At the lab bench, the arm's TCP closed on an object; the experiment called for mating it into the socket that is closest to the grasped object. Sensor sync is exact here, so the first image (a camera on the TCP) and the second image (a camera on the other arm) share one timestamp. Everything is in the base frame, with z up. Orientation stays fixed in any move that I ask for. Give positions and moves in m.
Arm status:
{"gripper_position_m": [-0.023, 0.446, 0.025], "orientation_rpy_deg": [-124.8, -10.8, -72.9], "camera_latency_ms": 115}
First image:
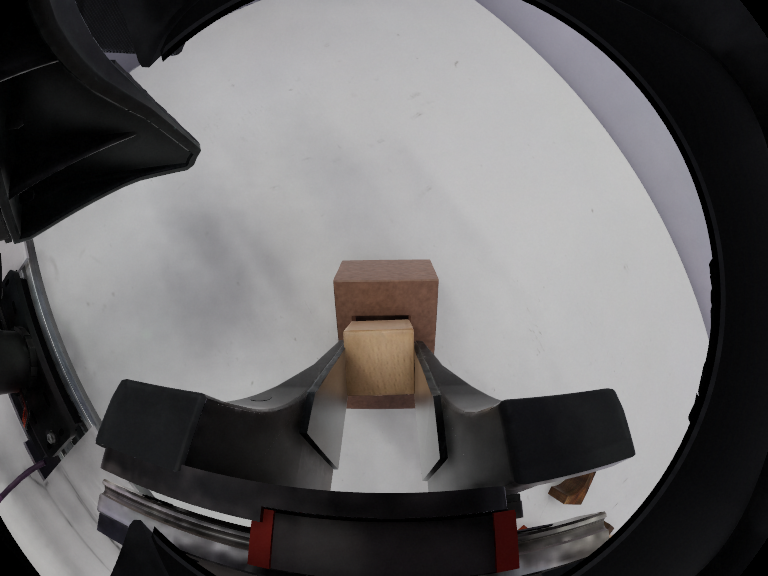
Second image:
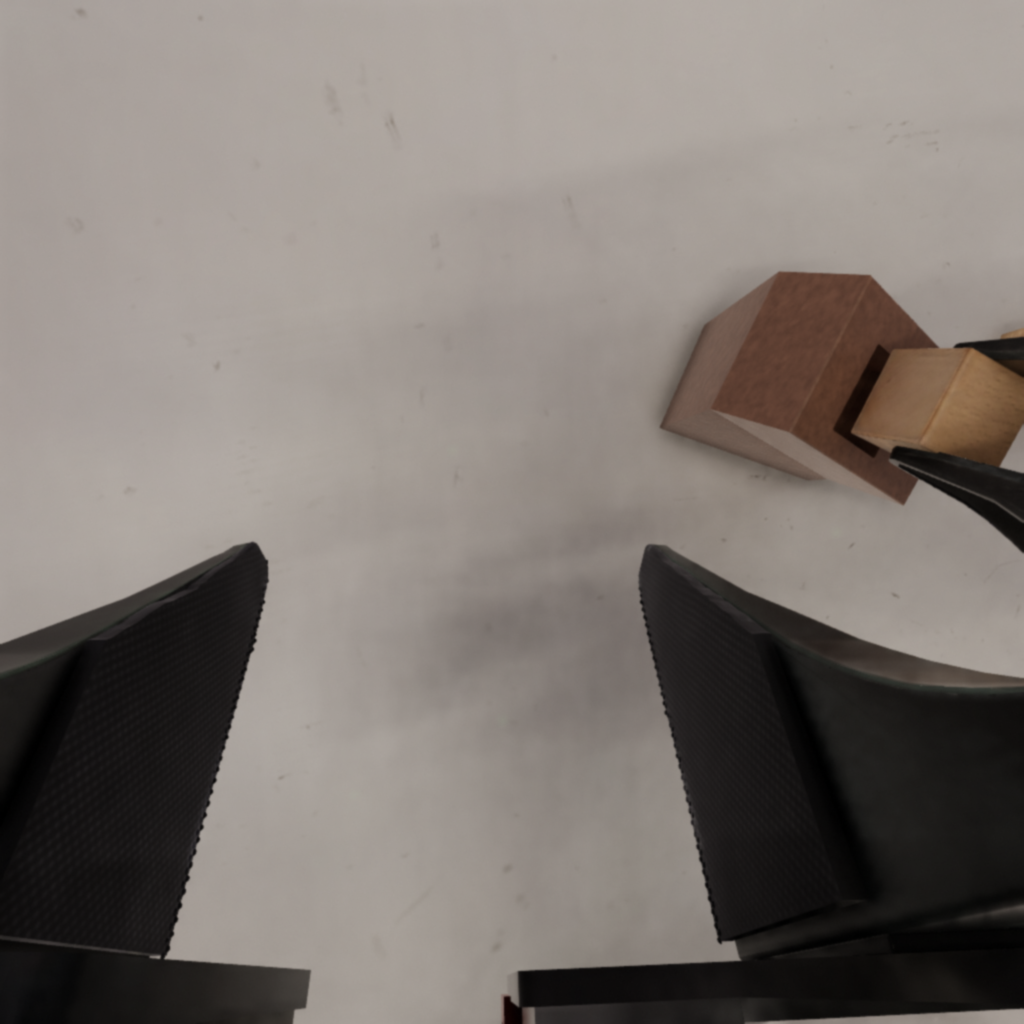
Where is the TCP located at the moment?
[-0.023, 0.446, 0.025]
